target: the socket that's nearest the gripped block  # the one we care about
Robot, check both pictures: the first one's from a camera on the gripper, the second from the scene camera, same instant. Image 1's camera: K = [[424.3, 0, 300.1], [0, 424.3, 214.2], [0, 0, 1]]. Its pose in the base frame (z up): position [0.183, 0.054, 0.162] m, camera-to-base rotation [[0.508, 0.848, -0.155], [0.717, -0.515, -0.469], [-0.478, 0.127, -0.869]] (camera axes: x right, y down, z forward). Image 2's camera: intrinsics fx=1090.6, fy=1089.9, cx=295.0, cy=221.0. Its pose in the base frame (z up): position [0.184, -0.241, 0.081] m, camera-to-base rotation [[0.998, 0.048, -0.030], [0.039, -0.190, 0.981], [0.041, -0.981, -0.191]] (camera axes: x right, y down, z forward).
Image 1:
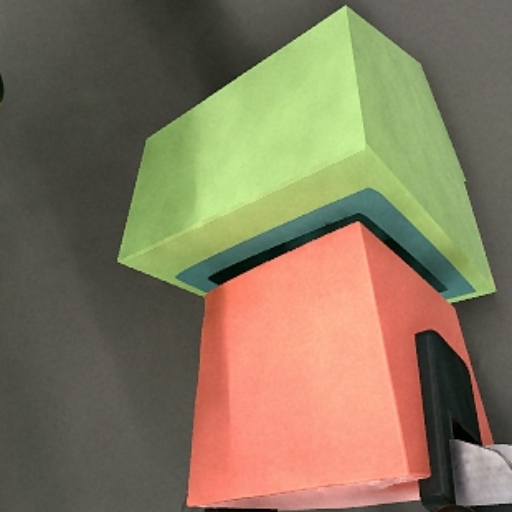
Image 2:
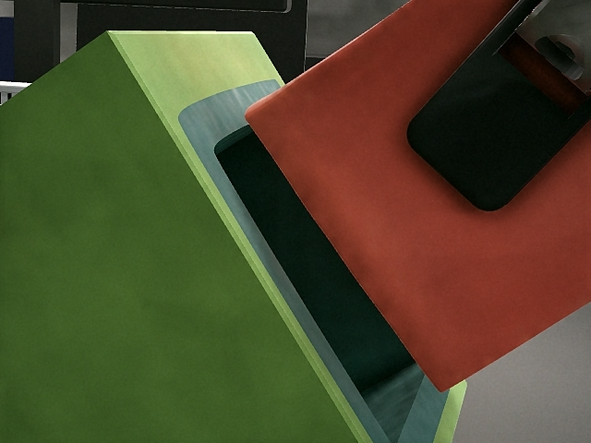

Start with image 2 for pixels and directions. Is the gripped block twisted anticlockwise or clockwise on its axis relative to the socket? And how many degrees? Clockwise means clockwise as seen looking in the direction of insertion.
1.1° anticlockwise

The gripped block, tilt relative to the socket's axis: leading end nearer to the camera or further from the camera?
Nearer

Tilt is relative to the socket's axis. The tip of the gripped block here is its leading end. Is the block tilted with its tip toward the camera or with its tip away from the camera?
It's tilted 2.4° with its tip toward the camera.

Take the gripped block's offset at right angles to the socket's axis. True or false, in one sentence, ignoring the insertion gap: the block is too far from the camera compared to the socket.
True, it is too far from the camera.

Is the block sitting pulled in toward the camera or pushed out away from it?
Pushed out away from the camera, 2 mm.

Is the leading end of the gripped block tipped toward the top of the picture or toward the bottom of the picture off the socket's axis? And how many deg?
4.1° down

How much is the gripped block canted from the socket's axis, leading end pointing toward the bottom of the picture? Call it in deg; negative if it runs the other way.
4.1

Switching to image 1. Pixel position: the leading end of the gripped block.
(330, 299)

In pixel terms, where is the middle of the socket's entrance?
(329, 283)

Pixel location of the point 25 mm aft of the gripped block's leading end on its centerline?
(335, 376)

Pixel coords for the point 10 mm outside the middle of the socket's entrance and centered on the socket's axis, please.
(331, 310)

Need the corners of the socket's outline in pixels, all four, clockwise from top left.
(196, 276), (362, 211), (450, 289), (309, 326)

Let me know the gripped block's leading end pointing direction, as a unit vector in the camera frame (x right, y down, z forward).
[-0.02, -0.79, 0.62]

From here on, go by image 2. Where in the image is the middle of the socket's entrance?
(333, 258)

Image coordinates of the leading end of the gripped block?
(357, 223)

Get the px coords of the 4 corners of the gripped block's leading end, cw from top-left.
(229, 102), (294, 88), (455, 316), (440, 399)

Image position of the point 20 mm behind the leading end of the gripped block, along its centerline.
(438, 168)

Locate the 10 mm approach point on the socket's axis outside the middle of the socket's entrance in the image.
(374, 234)

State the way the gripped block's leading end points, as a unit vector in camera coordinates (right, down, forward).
[-0.79, 0.56, 0.24]

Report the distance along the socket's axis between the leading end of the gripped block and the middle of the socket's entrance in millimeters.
8 mm

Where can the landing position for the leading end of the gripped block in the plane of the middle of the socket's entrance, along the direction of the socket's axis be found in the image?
(326, 242)

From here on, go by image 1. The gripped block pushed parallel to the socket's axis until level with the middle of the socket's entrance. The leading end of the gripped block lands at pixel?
(329, 278)

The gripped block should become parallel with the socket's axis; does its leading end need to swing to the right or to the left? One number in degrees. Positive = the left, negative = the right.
-0.2
